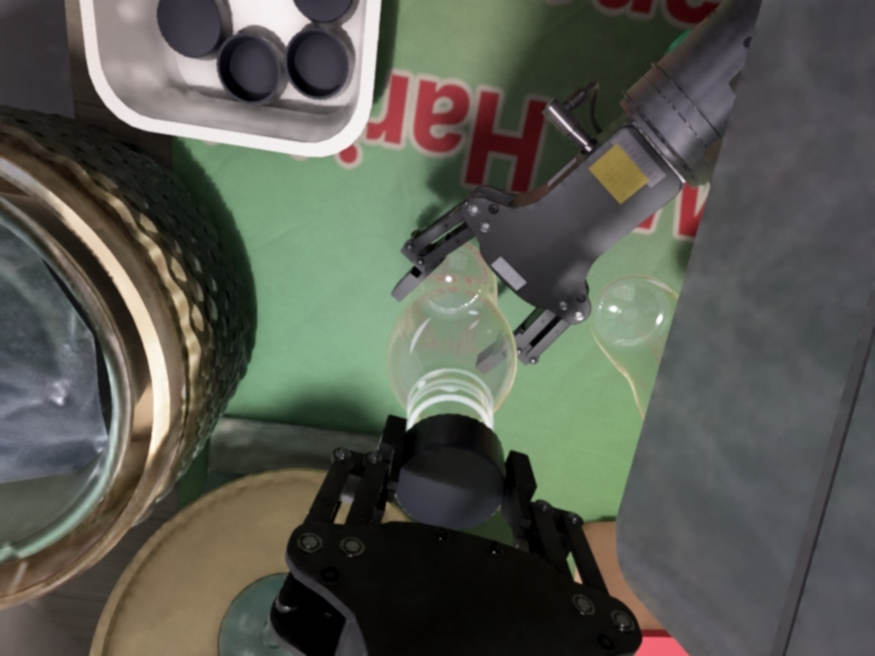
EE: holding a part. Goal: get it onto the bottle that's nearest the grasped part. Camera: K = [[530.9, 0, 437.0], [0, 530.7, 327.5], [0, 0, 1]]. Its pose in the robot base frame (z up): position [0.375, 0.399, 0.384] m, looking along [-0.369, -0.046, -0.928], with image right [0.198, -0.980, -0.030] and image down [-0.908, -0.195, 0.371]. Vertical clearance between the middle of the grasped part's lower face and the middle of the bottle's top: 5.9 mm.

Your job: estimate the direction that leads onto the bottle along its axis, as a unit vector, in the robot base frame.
[0.00, 0.00, -1.00]
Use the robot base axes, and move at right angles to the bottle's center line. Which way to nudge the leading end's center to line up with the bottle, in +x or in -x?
+x
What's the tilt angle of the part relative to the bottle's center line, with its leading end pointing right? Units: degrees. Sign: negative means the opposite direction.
1
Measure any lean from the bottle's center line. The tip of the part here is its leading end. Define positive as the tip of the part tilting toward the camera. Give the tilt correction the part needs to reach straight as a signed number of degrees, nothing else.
-5
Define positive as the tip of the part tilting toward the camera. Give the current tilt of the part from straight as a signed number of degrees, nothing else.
5
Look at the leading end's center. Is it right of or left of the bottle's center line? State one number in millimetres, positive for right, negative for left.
0.6
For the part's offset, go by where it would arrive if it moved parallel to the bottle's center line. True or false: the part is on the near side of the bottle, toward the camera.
False
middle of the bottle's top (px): [449, 434]
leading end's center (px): [450, 456]
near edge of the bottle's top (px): [450, 395]
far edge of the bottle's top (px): [449, 470]
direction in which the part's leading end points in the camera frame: [0.06, -0.45, 0.89]
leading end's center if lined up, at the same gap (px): [449, 442]
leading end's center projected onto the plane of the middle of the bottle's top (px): [451, 447]
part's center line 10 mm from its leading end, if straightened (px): [450, 472]
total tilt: 5°
